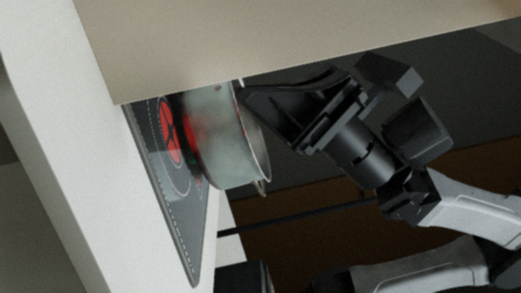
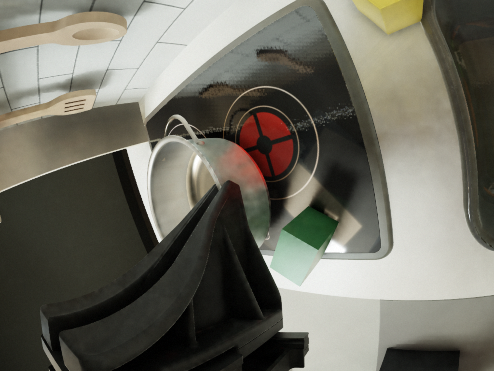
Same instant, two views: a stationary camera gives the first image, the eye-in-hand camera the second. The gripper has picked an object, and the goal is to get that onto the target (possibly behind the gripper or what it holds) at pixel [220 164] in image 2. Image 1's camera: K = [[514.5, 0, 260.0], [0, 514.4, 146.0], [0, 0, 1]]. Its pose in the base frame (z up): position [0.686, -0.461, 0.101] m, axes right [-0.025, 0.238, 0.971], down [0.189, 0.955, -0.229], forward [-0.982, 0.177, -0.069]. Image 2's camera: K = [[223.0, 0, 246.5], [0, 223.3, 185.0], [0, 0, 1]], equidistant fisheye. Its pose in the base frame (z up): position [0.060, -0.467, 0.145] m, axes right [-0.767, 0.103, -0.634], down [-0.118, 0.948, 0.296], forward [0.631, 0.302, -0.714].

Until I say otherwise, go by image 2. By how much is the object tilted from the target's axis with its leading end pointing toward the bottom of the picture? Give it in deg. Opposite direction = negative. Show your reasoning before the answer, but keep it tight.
Leading end at (227, 197)
50 mm back along its center line: (181, 213)
If it were straight, that would be at (183, 218)
The difference has a component of 5.8 px toward the top of the picture
At about 1.26 px/mm, that's 5.8 / 1.26 = 4.6 mm
Its back end leans asin(4.6 / 50) = 5° that way, so its leading end points toward the bottom of the picture
Answer: +5
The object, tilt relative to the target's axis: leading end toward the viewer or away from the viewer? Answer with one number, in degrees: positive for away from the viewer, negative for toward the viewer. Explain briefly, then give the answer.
Leading end at (227, 197)
50 mm back along its center line: (181, 213)
If it were straight, that would be at (183, 218)
The difference has a component of 0.1 px away from the viewer
At about 0.58 px/mm, that's 0.1 / 0.58 = 0.2 mm
Its back end leans asin(0.2 / 50) = 0° that way
Answer: 0
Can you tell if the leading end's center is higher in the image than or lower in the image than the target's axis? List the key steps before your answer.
Leading end at (227, 197), target at (220, 164)
Gap along the axis ≈ 9.0 mm
Pushed straight on, it lands at (233, 194)
Its miss has a component of 33.5 px toward the bottom of the picture
Scale that way ≈ 1.05 px/mm
Offset = 33.5 / 1.05 = 31.9 mm
Answer: Lower
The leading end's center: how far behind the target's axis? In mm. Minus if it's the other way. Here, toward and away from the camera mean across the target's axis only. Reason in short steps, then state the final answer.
Image 2: leading end at (227, 197), target at (220, 164)
Image 1: leading end at (198, 137), target at (179, 111)
Let g be the gap along the axis, d the offset away from image 2's camera, and s the offset downward in image 2
s ≈ 31.9 mm
In image 2 it looks 3.4 mm out along the axis: 0.75 g + 0.65 d - 0.07 s = 3.4
In image 1 it looks 11.9 mm out along the axis: 0.98 g - 0.18 d + 0.09 s = 11.9
Solving: g = 8.9 mm, d = -1.6 mm
Answer: -1.6
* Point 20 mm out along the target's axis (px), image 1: (200, 106)
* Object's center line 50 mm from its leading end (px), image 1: (248, 121)
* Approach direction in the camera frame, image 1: [-0.97, 0.23, 0.07]
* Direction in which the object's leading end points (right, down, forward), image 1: [-0.95, 0.30, 0.12]
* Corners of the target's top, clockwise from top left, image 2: (145, 123), (309, 0), (381, 253), (183, 241)
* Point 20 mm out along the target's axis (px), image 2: (204, 169)
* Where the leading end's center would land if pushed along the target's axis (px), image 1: (189, 139)
